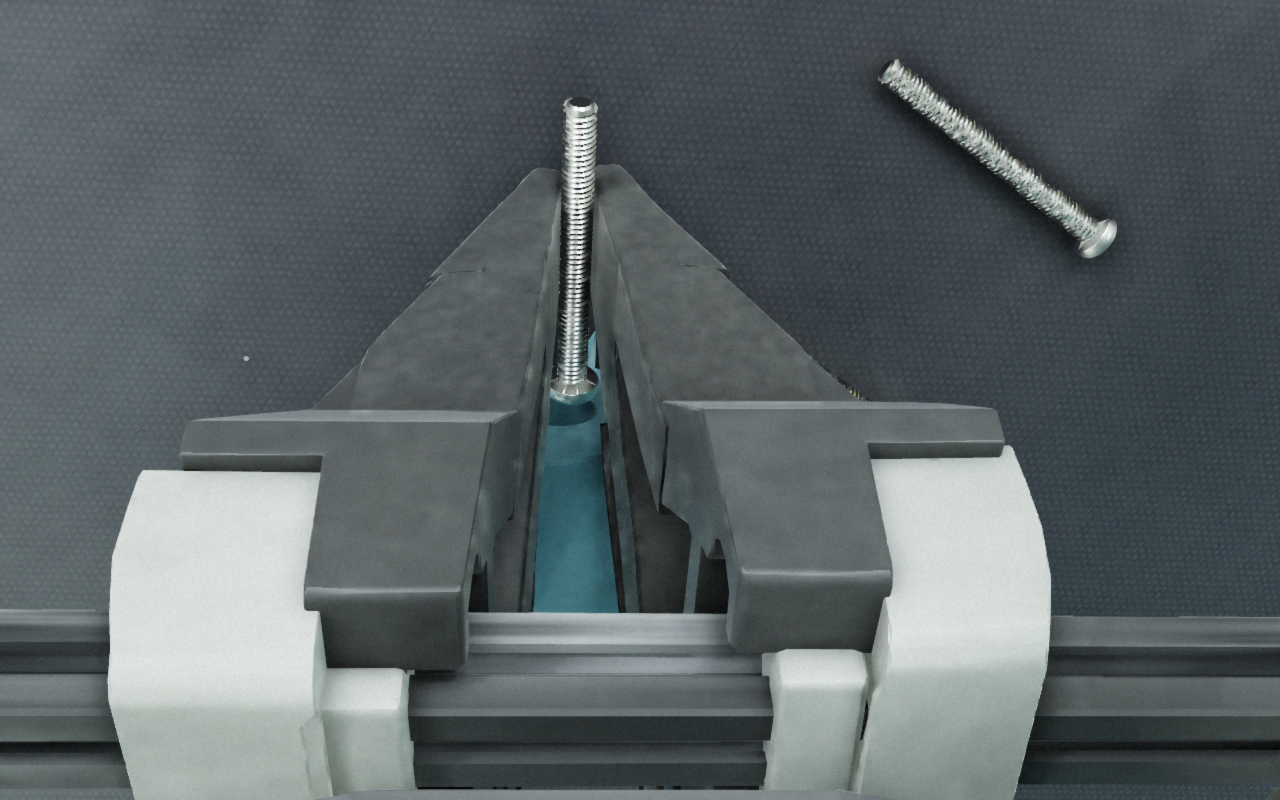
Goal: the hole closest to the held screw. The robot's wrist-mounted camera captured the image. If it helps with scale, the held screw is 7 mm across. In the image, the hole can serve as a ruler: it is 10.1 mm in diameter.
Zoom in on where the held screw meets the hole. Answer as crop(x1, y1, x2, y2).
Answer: crop(390, 130, 710, 450)
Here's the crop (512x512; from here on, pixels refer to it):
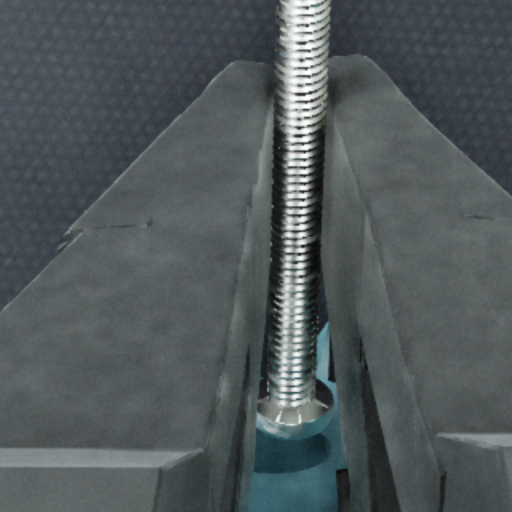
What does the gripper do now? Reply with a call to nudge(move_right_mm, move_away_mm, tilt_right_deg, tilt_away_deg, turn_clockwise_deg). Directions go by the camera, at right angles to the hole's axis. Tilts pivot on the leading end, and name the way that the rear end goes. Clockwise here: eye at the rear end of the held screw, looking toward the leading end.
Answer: nudge(-1.5, 0.3, 0, 14, 0)
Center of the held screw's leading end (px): [290, 423]
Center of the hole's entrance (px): [270, 447]
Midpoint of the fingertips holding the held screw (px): [296, 170]
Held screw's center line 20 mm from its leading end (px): [296, 220]
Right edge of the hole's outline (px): [332, 448]
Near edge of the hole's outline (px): [269, 473]
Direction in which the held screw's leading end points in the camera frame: [-0.05, 0.78, 0.63]
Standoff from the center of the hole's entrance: 2 mm
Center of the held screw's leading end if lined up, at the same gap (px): [271, 421]
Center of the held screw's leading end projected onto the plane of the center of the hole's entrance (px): [289, 449]
